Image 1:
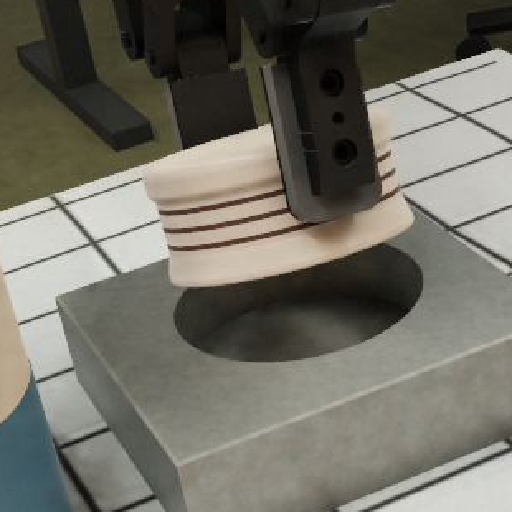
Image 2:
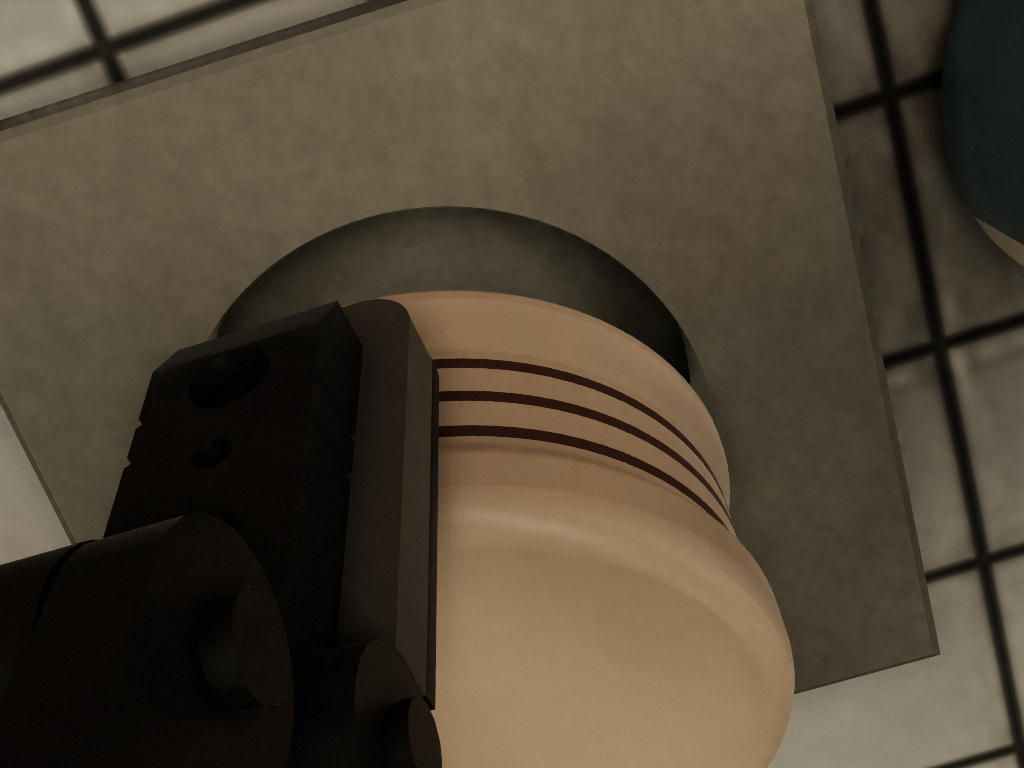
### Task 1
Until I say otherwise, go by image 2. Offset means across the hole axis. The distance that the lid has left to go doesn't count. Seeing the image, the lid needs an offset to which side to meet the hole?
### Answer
The right

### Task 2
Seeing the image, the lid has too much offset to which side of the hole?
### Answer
The left

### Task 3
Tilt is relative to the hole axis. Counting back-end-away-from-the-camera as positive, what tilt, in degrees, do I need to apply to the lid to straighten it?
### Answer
-18 degrees

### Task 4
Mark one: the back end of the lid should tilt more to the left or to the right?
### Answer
left
